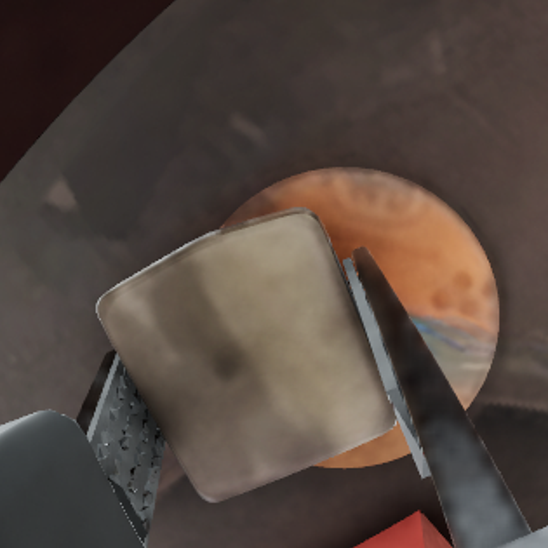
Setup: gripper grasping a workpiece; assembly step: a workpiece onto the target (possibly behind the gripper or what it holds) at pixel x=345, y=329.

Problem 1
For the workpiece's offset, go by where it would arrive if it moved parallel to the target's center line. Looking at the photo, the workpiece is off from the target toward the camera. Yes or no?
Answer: No

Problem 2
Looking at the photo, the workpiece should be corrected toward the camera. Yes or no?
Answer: Yes

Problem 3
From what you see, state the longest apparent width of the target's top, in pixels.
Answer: 311 px

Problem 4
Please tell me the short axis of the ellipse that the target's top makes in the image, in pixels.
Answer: 299 px

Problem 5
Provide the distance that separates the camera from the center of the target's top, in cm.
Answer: 15.0 cm

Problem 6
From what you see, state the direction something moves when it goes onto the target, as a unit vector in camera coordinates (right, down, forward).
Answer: [0.11, -0.18, 0.98]

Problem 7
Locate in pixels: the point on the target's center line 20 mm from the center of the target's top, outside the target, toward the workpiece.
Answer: [347, 350]

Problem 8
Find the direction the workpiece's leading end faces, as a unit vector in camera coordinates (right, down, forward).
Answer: [0.11, -0.18, 0.98]

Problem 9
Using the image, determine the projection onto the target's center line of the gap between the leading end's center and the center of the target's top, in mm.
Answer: 17.9 mm

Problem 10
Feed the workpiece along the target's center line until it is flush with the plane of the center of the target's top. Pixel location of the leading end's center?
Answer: [260, 331]

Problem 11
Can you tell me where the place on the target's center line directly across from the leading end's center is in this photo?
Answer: [346, 347]

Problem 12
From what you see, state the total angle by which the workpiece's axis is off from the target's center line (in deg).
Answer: 0 deg
